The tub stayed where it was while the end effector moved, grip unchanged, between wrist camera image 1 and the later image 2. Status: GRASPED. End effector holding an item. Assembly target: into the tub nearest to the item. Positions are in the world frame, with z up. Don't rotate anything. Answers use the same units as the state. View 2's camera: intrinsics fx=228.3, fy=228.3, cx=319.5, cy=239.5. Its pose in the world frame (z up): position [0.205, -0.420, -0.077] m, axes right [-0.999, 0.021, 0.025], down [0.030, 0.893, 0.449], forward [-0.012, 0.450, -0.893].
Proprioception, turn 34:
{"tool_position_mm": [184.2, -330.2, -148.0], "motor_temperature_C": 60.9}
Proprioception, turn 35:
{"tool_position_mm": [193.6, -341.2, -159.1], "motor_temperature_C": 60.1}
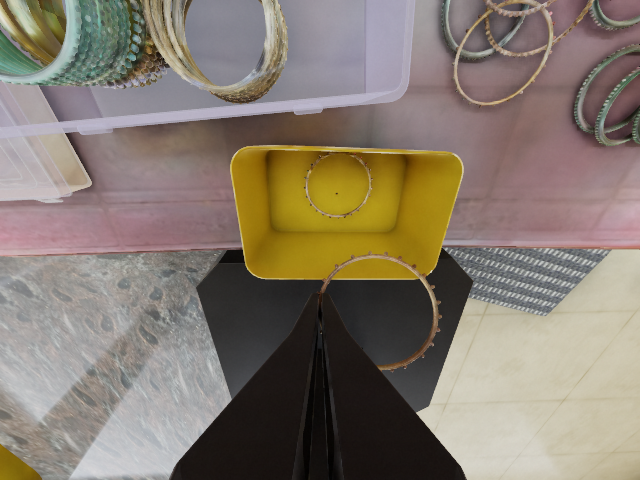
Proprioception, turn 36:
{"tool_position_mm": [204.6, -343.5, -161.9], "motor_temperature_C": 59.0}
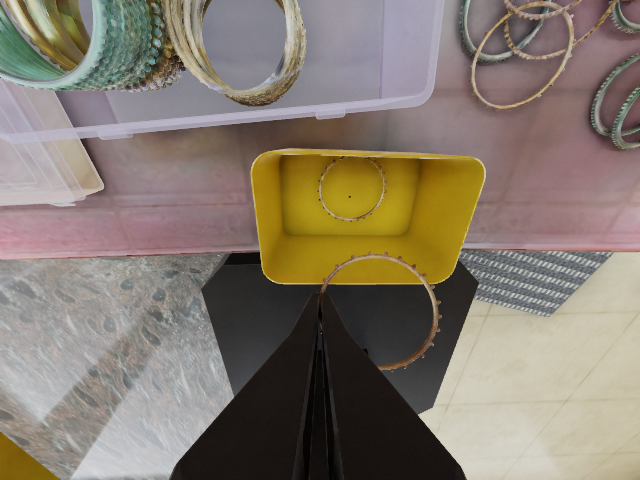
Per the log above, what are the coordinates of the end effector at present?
[204.6, -343.5, -161.9]

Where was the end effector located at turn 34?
[184.2, -330.2, -148.0]
